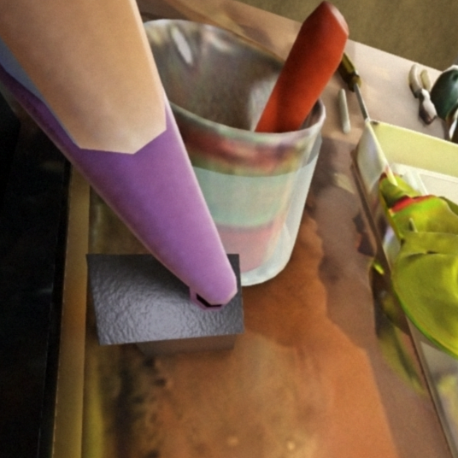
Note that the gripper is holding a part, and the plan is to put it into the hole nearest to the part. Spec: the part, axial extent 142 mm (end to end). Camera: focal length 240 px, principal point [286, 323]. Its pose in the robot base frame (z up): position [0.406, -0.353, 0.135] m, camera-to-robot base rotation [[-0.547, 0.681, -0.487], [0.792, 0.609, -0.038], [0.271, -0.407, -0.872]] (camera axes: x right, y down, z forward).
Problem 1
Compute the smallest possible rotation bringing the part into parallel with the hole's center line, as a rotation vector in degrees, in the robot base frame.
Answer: [-15, 4, 6]
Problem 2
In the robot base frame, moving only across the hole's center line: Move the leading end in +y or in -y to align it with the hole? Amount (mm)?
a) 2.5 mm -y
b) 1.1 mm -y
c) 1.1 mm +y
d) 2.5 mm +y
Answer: b
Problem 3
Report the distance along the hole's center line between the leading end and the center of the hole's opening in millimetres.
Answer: Unclear when looking along the axis: probably 0 to 11 mm. A look from the side would settle it.
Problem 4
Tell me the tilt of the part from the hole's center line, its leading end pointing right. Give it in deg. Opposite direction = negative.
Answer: 10
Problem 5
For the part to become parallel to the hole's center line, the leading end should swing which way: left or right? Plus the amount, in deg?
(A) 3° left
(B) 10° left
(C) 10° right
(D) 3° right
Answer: B
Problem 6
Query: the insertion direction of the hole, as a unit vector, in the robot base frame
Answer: [-0.40, -0.31, -0.86]
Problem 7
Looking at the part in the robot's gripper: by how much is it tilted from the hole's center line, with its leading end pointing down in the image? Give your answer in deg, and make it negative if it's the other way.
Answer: 13
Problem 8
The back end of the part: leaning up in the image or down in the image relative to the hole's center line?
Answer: up
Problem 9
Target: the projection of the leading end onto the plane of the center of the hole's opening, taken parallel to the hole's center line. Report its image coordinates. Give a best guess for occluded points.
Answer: [218, 286]
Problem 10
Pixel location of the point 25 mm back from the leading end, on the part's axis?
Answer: [195, 255]
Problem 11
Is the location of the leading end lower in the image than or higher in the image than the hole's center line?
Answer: higher
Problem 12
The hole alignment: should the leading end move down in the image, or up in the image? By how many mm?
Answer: 1.2 mm down
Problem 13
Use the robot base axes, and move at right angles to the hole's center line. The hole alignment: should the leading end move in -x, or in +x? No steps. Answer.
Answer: +x
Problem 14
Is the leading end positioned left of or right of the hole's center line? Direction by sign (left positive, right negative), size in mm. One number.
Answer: -2.5
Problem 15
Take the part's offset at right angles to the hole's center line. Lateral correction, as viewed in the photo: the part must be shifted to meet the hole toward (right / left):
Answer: Left
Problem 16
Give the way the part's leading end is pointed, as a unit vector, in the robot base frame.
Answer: [-0.35, -0.03, -0.94]
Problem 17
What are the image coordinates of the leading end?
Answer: [217, 286]
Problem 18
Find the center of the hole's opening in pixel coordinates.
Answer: [210, 290]
